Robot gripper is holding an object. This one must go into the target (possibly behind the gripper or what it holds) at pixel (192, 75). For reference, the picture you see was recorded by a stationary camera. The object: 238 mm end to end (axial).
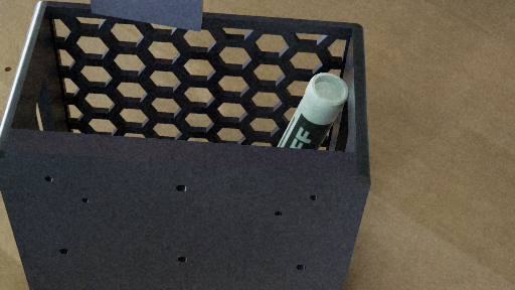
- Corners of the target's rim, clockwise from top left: (46, 5), (352, 28), (356, 153), (10, 128)
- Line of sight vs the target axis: 43 degrees
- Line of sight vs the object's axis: 46 degrees

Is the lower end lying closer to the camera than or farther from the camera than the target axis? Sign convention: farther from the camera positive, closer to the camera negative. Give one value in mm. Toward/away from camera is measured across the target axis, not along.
13
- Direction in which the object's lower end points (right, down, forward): [-0.07, 0.61, 0.79]

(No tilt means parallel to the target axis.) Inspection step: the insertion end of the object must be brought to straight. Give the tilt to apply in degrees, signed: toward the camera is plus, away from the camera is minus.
2°
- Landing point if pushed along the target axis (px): (149, 52)
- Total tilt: 2 degrees
